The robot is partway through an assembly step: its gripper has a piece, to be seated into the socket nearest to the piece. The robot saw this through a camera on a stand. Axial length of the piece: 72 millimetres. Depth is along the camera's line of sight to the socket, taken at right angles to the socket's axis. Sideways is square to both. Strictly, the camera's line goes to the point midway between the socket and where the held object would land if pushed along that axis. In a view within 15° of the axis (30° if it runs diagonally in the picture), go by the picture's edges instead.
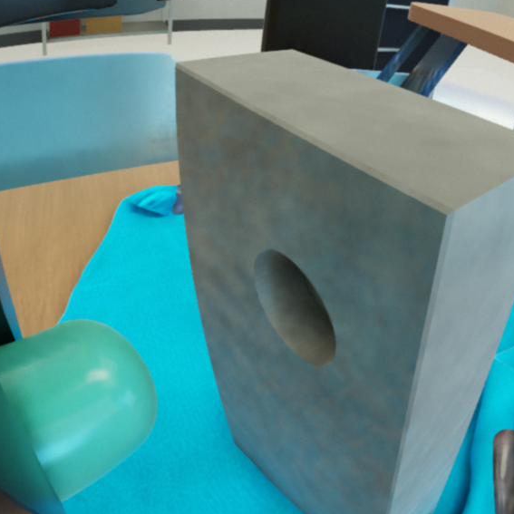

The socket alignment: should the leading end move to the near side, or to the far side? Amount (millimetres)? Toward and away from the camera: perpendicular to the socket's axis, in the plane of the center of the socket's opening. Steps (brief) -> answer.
Leading end at x=150, y=374, socket at x=291, y=309
Gap along the axis ≈ 28.3 mm
Pushed straight in, it lands at x=283, y=304
Its miss has a component of 4.3 px to the far side
Scale that way ≈ 2.33 px/mm
Offset = 4.3 / 2.33 = 1.8 mm
So: near side, 1.8 mm

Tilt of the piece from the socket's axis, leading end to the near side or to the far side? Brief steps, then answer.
Leading end at x=150, y=374
20 mm back along its center line: x=40, y=408
If it were straight, that would be at x=46, y=425
The difference has a component of 1.2 px to the far side
At about 0.77 px/mm, that's 1.2 / 0.77 = 1.6 mm
Its tail end leans asin(1.6 / 20) = 5° that way, so its leading end points to the near side
So: near side

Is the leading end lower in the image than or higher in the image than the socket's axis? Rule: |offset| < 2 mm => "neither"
neither

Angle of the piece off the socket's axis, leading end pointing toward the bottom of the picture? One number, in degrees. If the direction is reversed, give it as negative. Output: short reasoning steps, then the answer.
Leading end at x=150, y=374
20 mm back along its center line: x=40, y=408
If it were straight, that would be at x=46, y=425
The difference has a component of 18.9 px toward the top of the picture
At about 6.94 px/mm, that's 18.9 / 6.94 = 2.7 mm
Its tail end leans asin(2.7 / 20) = 8° that way, so its leading end points toward the bottom of the picture
So: 8
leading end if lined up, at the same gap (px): x=156, y=382
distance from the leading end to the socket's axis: 2.4 mm
